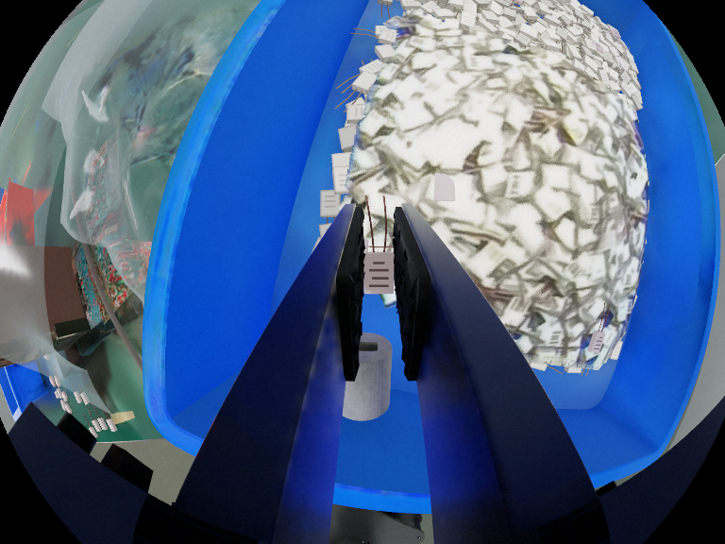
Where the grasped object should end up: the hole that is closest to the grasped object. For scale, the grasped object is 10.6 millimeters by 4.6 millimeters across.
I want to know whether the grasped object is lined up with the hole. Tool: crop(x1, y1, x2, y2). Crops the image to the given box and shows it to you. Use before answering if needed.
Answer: crop(260, 140, 480, 360)
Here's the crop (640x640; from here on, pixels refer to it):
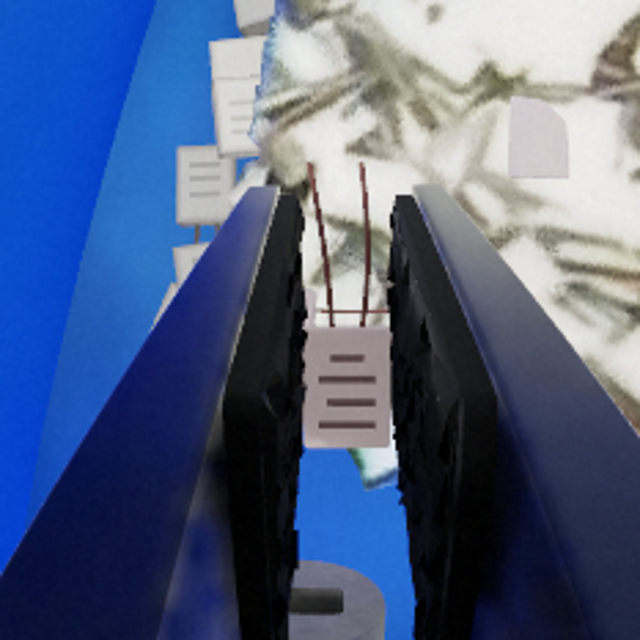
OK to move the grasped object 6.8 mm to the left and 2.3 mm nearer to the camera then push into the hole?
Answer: Yes. It's already straight, so go ahead.
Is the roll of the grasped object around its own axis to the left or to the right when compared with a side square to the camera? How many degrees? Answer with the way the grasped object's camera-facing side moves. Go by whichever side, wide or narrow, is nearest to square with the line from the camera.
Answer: 0.8° left
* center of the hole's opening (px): [294, 600]
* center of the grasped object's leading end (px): [347, 444]
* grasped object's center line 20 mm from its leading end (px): [347, 282]
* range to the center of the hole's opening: 10.4 cm
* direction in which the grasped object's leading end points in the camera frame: [0.02, 0.97, 0.23]
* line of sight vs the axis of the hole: 59.5°
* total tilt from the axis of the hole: 1.1°
